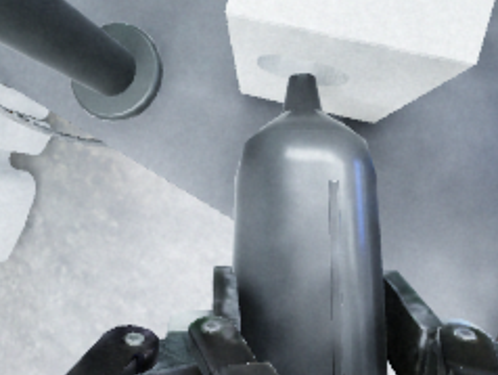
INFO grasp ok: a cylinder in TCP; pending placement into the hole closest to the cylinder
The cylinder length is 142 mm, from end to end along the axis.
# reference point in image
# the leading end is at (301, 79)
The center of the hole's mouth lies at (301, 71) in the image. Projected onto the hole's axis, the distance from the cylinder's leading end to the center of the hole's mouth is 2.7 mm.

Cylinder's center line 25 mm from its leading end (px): (302, 147)
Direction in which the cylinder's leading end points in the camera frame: [0.04, -0.98, 0.20]
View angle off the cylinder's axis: 65 degrees
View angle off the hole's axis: 76 degrees
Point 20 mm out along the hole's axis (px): (286, 126)
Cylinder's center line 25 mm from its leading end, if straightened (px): (283, 148)
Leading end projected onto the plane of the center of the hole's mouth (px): (303, 71)
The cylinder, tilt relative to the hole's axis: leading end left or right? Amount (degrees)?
Left, 14 degrees
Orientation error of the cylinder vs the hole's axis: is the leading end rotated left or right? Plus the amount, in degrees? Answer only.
Left, 14 degrees
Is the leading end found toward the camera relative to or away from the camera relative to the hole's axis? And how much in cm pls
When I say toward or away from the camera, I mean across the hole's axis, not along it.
Can't tell exactly from this view: somewhere between 1.10 cm toward and 0.20 cm away. I'd look again from closer, or from another side.
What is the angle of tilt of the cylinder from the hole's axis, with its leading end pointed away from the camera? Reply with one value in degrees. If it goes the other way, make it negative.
13
